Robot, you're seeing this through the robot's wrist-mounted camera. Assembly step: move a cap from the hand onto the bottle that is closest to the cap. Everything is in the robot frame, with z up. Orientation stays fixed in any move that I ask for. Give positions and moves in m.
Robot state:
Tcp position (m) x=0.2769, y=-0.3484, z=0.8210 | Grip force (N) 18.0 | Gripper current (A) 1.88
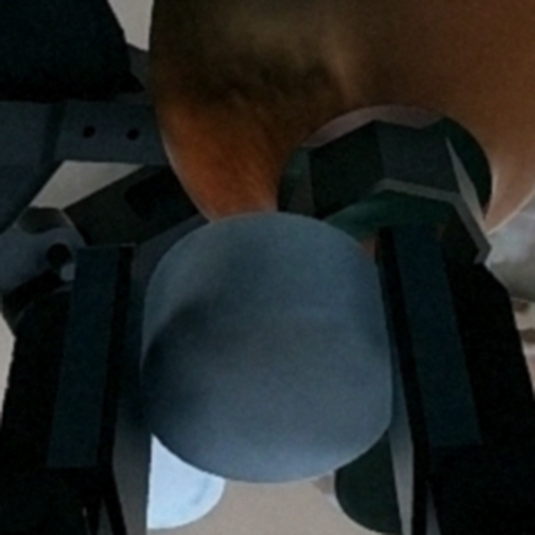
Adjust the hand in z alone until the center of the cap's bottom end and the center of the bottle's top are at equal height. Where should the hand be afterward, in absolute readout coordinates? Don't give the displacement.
x=0.2769, y=-0.3484, z=0.8174
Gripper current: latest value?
1.88 A
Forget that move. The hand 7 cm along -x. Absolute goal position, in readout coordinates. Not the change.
x=0.2069, y=-0.3484, z=0.8210
